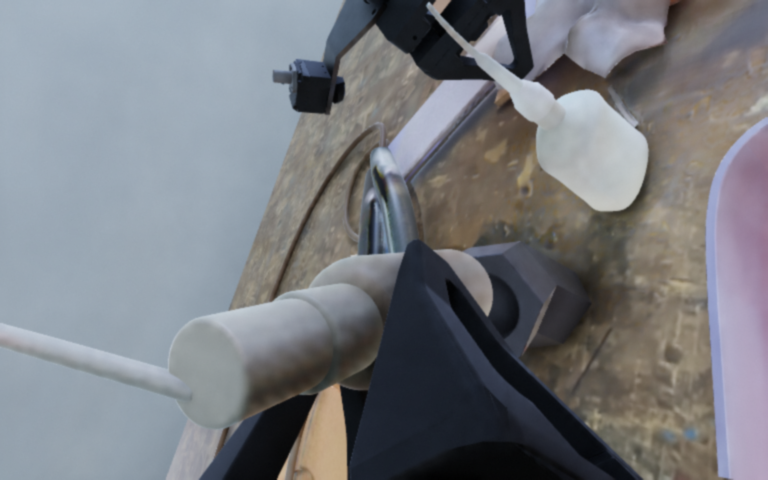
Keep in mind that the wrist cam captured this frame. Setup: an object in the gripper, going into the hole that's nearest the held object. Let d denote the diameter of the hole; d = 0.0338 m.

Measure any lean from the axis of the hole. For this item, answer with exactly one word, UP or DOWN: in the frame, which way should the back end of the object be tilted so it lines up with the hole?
DOWN

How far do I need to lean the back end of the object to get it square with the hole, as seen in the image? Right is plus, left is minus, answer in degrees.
-2°

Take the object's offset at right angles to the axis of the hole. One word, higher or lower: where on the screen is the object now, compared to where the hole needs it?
higher

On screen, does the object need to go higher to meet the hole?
No
